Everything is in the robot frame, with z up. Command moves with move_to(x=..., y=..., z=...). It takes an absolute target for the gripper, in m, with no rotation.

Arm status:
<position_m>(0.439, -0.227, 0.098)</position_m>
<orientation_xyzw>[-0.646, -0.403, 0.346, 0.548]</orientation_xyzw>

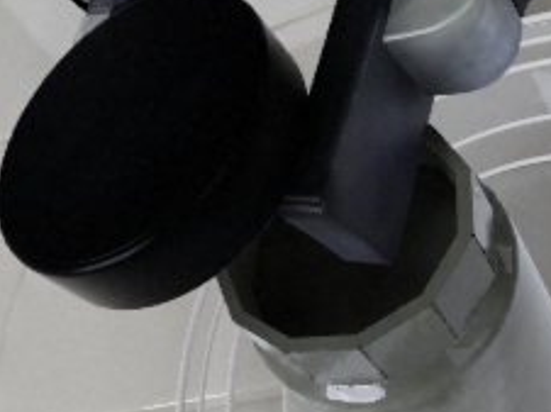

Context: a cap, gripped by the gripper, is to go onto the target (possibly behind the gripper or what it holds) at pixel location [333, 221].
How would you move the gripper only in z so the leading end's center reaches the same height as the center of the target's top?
move_to(x=0.439, y=-0.227, z=0.081)
